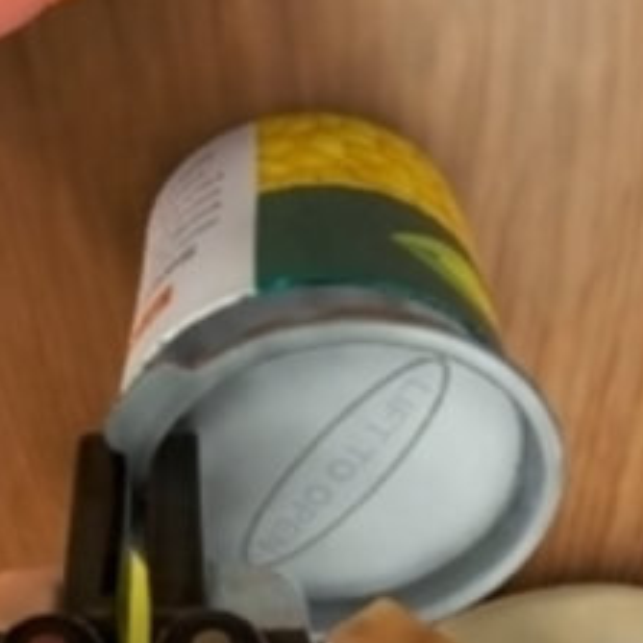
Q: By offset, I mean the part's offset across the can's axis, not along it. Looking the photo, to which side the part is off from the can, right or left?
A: Right
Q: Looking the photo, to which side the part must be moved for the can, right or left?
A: Left
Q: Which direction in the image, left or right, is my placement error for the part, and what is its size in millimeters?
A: Right, 2.7 mm
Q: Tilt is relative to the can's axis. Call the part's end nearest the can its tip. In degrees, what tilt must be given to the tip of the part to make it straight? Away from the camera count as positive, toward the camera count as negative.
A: -5.7°
